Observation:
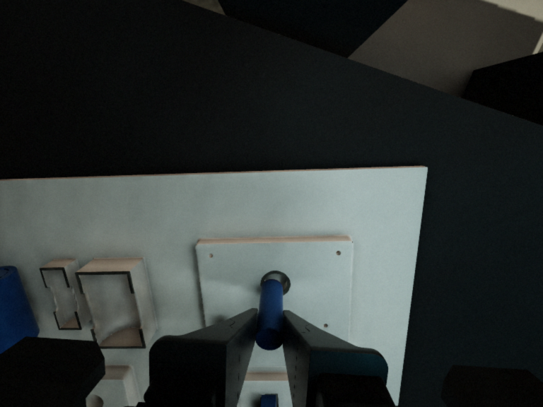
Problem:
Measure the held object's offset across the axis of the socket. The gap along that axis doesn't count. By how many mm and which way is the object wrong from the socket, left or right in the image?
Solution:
2.4 mm left

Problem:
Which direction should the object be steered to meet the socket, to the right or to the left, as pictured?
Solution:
It should be steered to the right.

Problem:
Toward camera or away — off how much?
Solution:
3.5 mm away from the camera.

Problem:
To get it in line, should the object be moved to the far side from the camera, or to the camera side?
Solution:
To the camera side, 3.5 mm.

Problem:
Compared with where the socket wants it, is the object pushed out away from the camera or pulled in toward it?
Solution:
Pushed out
